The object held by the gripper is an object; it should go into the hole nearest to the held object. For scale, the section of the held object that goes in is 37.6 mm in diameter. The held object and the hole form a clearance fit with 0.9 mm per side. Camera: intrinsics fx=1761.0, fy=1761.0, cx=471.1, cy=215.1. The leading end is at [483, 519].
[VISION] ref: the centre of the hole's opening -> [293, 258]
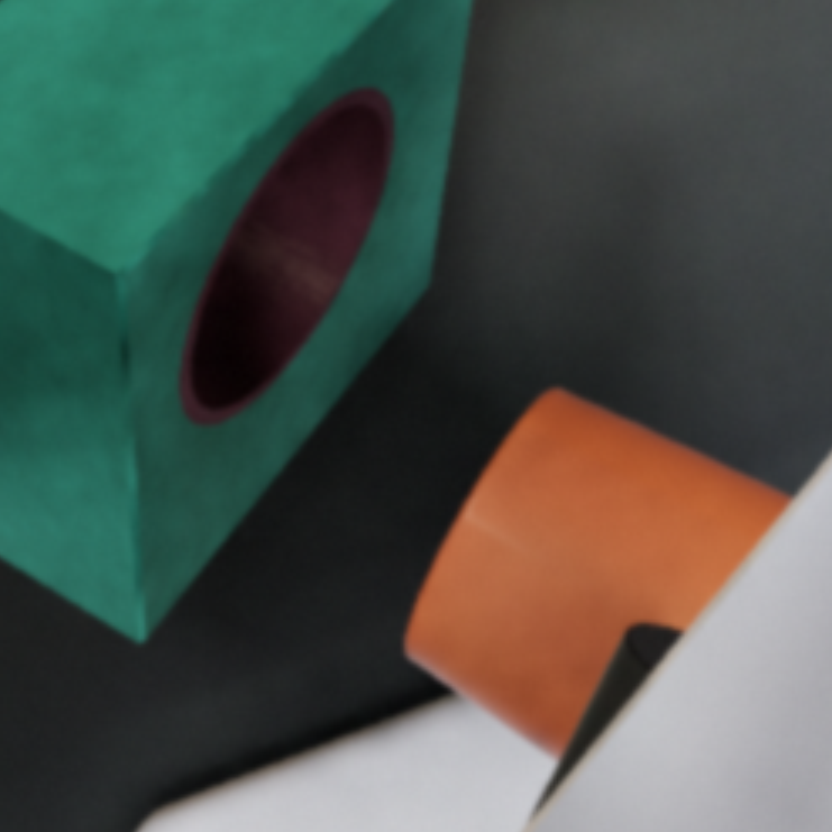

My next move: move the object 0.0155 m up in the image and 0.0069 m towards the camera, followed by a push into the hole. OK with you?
Yes. It's already straight, so go ahead.
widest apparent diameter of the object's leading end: 309 px
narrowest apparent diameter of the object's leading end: 47 px
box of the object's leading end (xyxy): [401, 385, 558, 655]
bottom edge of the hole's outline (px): [207, 410]
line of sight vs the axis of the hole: 71°
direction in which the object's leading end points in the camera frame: [-0.86, -0.45, 0.24]
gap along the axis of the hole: 0.0325 m
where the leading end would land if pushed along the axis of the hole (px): [244, 384]
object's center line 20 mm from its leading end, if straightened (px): [640, 608]
